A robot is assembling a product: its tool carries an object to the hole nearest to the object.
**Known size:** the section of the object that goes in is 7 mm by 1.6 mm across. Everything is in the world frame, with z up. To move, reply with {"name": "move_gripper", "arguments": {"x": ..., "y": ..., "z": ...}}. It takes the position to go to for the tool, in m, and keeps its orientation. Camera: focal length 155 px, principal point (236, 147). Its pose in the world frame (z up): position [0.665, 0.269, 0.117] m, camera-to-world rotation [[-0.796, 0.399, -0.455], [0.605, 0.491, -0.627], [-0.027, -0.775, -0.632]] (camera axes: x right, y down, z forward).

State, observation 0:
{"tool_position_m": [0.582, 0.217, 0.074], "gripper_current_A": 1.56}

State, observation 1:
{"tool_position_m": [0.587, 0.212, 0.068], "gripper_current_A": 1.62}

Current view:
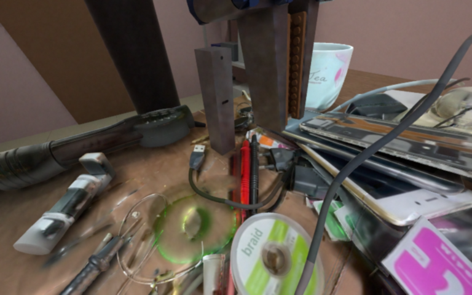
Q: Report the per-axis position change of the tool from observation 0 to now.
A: [0.005, -0.005, -0.006]
